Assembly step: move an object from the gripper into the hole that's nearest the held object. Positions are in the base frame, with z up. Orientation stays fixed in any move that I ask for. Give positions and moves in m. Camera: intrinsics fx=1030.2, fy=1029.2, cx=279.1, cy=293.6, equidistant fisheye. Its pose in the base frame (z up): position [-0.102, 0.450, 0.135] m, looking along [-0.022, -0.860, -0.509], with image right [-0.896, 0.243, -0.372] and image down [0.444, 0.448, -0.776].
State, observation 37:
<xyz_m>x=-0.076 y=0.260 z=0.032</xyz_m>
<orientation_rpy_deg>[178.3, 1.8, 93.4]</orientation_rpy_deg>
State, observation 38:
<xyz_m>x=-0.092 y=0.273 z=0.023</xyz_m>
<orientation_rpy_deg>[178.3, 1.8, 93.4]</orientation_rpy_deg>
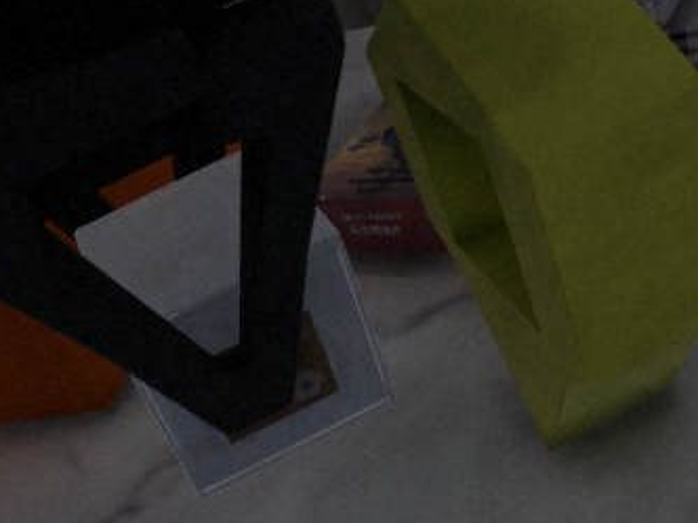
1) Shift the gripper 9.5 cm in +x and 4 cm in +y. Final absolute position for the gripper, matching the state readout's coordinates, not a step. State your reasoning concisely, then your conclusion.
Now at x=-0.092 y=0.273 z=0.023
Move by x=0.095 y=0.040 z=0.000
x: -0.092 + 0.095 = 0.003
y: 0.273 + 0.040 = 0.313
z: 0.023 + 0.000 = 0.023
So: x=0.003 y=0.313 z=0.023
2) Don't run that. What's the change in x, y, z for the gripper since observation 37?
x=-0.016 y=0.013 z=-0.009
